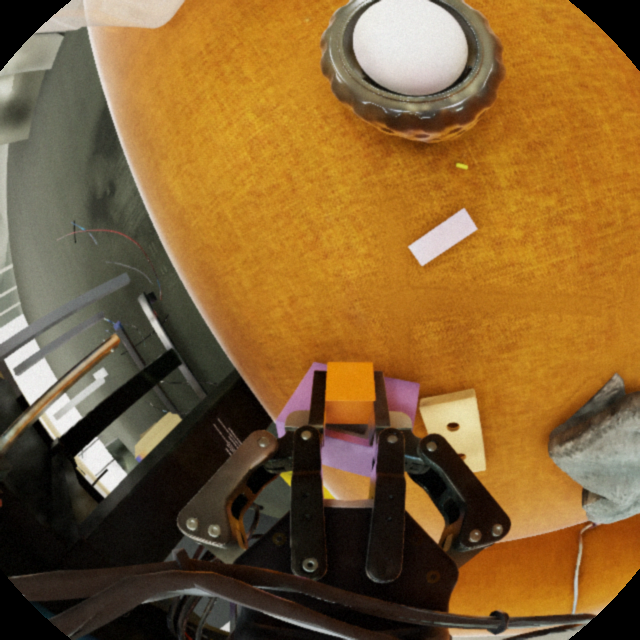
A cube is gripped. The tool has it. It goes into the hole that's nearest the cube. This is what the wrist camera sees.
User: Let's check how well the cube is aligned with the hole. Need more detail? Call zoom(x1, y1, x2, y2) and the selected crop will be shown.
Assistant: zoom(300, 340, 410, 450)
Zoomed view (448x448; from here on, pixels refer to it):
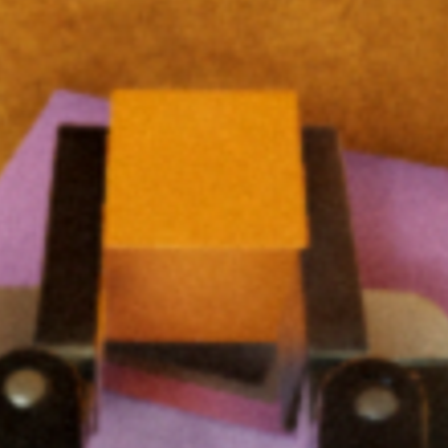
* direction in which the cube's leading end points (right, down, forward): [0.04, 0.75, 0.66]

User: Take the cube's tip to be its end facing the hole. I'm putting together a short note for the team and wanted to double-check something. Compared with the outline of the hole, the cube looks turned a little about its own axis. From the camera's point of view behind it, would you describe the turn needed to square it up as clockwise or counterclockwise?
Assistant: Clockwise

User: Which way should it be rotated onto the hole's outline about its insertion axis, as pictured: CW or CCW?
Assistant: CW
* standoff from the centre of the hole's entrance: 5.4 mm
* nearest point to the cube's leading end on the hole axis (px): (196, 268)

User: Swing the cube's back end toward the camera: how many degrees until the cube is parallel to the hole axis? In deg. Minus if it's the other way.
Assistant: -12

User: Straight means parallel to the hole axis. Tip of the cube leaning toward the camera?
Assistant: No
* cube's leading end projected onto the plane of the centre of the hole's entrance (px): (196, 290)
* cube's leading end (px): (197, 266)
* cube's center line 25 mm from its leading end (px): (205, 166)
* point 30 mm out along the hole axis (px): (204, 141)
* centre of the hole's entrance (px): (194, 292)
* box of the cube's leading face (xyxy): [107, 194, 287, 342]
